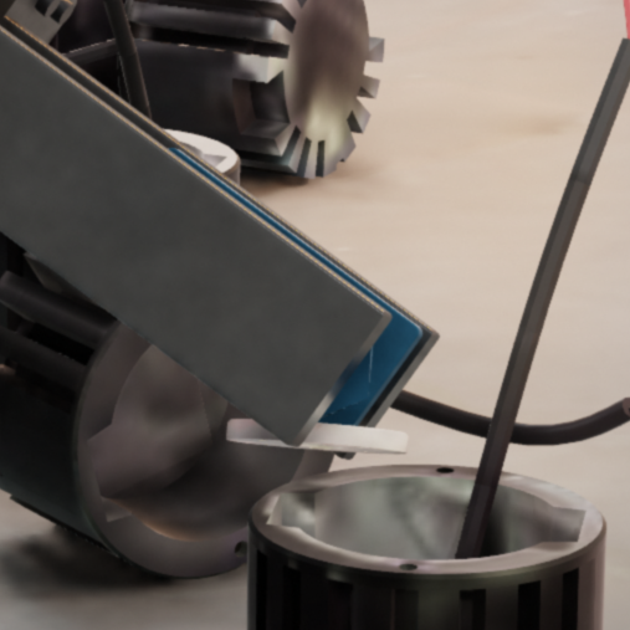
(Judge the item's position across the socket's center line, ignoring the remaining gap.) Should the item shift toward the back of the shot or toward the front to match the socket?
Toward the front
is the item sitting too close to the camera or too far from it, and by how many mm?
too far from the camera, 2 mm
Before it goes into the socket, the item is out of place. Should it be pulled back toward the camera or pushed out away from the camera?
Pulled back
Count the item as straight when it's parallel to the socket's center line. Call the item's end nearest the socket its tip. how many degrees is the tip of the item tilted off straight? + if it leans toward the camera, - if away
+20°
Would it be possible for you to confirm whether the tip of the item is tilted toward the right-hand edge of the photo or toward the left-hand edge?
It is tilted toward the left-hand edge.
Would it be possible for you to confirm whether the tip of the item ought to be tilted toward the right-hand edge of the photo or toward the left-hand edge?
It ought to be tilted toward the right-hand edge.
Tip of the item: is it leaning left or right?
Left.
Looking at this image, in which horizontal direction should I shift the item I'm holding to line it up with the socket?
To the right.
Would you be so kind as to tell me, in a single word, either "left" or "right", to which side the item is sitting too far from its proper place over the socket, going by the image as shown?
left
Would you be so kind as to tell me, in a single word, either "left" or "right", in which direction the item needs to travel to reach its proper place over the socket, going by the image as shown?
right
